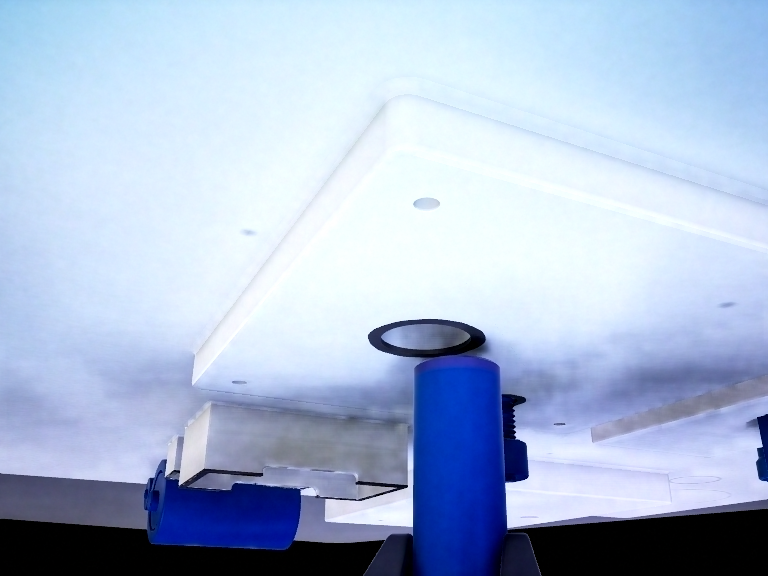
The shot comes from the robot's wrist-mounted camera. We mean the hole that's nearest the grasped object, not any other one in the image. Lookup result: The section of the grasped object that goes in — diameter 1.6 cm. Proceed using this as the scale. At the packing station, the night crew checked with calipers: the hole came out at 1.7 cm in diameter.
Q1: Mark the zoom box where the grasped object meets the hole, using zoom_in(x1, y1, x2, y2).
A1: zoom_in(250, 186, 640, 576)
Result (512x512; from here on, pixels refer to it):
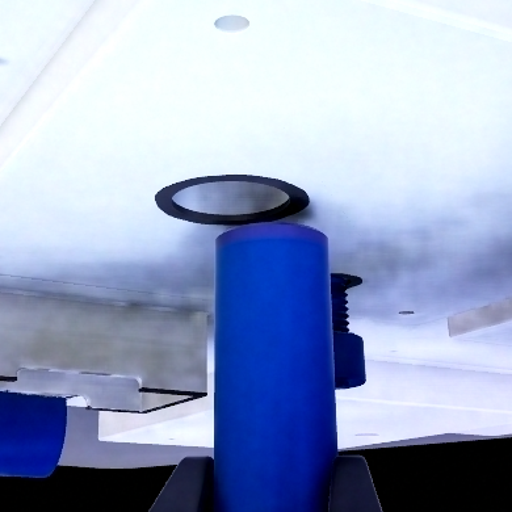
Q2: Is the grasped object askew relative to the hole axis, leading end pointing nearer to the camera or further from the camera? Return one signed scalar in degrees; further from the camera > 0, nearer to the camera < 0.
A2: 0
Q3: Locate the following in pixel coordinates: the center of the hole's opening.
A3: (230, 202)
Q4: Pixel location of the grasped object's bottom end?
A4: (271, 238)
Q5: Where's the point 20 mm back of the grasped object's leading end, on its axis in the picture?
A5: (275, 382)
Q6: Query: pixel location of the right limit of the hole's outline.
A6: (290, 201)
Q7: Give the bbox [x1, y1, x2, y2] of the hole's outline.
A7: [171, 181, 289, 220]
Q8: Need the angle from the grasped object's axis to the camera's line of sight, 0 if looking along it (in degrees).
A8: 73
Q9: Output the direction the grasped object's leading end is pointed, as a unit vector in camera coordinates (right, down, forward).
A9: [0.01, -0.92, 0.40]
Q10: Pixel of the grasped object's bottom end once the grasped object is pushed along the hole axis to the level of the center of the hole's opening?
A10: (270, 201)
